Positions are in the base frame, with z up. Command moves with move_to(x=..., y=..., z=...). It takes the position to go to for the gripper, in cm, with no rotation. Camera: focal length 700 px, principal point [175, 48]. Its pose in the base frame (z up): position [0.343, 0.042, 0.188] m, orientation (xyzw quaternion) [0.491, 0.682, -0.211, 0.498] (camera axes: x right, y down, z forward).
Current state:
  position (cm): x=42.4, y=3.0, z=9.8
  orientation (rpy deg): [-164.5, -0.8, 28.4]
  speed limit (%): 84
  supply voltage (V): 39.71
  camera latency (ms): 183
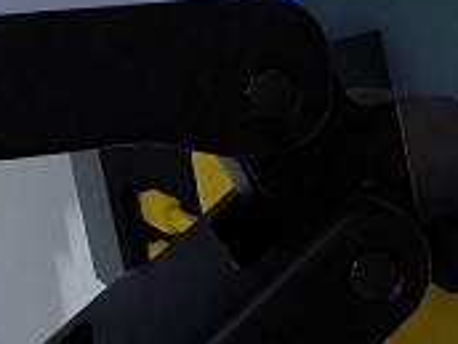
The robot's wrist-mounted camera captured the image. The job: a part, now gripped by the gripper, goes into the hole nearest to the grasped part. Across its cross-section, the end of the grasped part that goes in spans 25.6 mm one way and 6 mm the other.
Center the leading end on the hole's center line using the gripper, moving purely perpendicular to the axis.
move_to(x=42.6, y=3.1, z=9.6)
